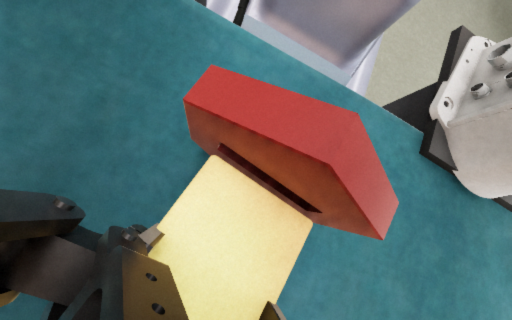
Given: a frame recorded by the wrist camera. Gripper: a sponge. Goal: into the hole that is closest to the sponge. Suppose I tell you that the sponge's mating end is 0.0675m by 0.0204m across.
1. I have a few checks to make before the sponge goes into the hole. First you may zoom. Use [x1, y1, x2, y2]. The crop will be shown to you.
[110, 40, 390, 320]
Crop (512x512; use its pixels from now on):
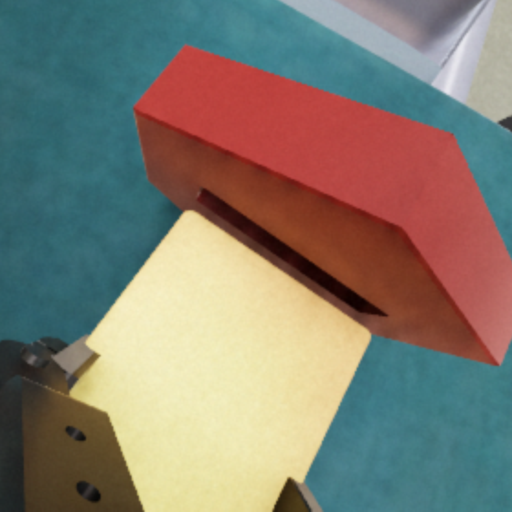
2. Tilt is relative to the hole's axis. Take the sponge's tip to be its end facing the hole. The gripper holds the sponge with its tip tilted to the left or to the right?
The tip is tilted to the left.
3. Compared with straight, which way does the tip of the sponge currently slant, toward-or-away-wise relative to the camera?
Away from the camera
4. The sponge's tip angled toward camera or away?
away
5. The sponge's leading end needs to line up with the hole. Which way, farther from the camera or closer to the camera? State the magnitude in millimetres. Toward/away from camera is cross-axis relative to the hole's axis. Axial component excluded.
Unclear from this view: somewhere between 5.0 mm closer and 7.0 mm farther. I'd look again from closer, or from another side.
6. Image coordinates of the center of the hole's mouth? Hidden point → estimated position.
[288, 255]
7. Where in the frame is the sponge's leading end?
[274, 275]
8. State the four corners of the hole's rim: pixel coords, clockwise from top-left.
[200, 184], [391, 317], [358, 312], [195, 200]
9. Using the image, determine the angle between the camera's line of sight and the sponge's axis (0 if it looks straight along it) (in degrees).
74.1
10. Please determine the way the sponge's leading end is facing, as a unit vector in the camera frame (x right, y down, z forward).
[0.49, -0.78, 0.38]
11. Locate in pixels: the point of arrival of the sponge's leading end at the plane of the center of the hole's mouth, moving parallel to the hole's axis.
[286, 255]
